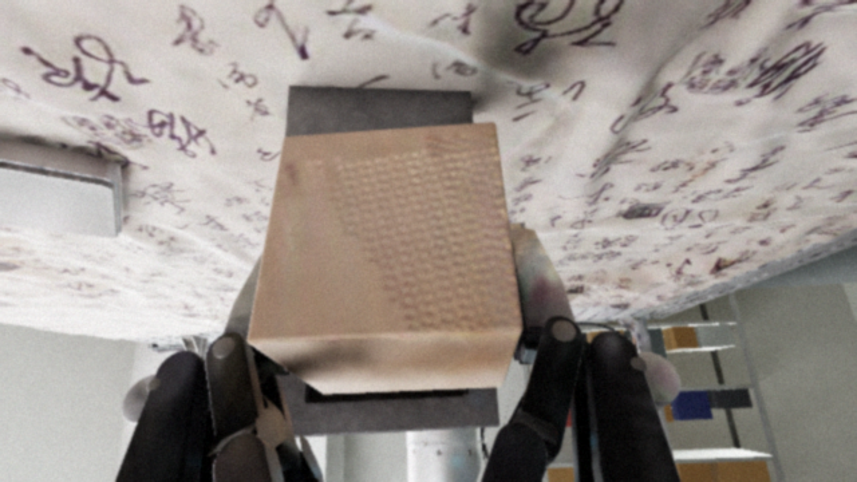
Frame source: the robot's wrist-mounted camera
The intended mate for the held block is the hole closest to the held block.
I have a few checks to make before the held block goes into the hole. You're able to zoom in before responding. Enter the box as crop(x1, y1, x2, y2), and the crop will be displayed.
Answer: crop(260, 150, 590, 480)
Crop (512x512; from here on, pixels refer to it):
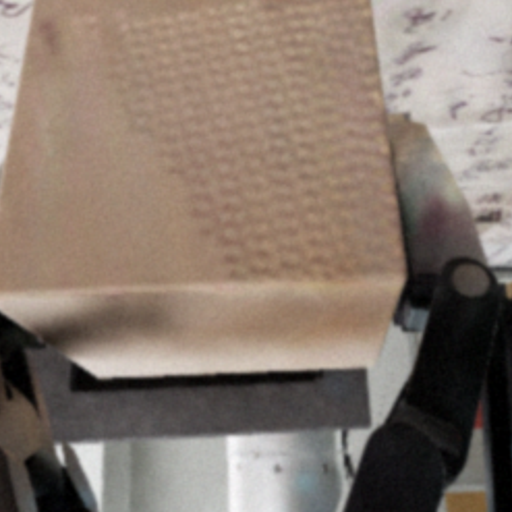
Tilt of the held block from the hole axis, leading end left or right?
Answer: right
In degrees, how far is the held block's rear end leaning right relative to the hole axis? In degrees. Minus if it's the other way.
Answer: -10
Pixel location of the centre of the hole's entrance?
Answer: (197, 260)
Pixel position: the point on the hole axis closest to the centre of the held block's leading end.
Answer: (198, 247)
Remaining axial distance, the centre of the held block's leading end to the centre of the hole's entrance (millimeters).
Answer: Can't tell exactly when looking along the axis: roughly 3 to 22 mm. A side view would help.
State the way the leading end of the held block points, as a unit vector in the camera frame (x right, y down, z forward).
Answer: [0.07, 0.49, 0.87]
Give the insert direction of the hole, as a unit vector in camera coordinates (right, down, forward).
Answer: [-0.10, 0.33, 0.94]
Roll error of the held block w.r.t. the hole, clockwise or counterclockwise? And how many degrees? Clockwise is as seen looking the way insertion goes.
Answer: 1 degree clockwise
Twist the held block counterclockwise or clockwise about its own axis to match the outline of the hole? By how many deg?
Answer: 1 degree counterclockwise
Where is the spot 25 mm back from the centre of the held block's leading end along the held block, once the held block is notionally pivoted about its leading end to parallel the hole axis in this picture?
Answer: (243, 217)
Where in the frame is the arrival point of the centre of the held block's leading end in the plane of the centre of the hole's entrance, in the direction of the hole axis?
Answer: (229, 254)
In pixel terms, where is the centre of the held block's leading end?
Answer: (234, 241)
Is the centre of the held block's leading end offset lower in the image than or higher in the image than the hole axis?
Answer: higher
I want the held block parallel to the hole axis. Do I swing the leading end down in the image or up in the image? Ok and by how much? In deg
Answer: 10 degrees up
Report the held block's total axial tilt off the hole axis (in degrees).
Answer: 14
